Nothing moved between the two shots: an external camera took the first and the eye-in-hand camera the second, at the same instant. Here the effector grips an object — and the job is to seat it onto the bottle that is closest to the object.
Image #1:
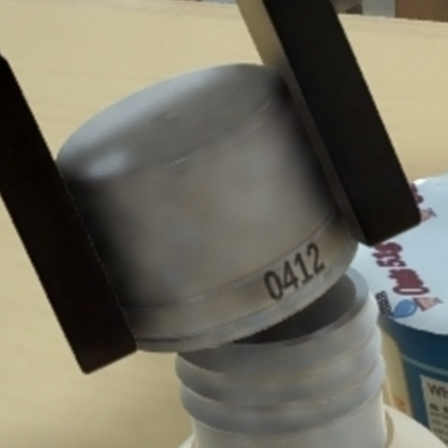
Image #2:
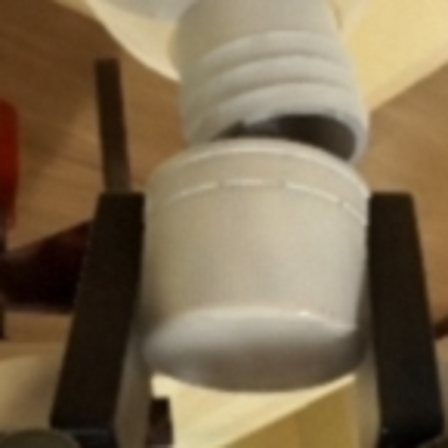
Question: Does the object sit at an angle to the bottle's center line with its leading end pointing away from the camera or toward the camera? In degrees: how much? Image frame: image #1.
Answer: Toward, 3 degrees

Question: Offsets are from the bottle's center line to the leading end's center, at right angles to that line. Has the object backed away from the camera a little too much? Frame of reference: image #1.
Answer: No

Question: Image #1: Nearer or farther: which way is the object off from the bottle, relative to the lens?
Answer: Nearer

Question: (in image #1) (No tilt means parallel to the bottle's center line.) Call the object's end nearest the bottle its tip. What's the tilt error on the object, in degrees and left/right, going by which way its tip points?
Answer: 13° right

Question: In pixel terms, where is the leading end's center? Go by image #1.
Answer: (236, 281)

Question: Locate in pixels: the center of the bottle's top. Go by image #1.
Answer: (271, 301)

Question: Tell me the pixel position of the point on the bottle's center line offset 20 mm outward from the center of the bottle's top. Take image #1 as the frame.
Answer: (249, 158)

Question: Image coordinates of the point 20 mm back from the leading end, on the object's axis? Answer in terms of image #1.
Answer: (177, 141)

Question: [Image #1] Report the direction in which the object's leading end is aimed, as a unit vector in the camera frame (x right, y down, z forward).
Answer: [0.31, 0.85, 0.42]

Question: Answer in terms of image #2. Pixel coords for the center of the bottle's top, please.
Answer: (282, 157)

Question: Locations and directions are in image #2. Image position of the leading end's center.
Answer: (257, 205)

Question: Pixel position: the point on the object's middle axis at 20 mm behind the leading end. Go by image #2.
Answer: (254, 335)

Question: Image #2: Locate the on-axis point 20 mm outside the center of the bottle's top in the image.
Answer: (311, 286)

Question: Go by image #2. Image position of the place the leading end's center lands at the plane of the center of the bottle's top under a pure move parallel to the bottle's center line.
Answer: (251, 173)

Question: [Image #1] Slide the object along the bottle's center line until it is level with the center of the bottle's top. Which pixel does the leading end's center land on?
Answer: (242, 319)
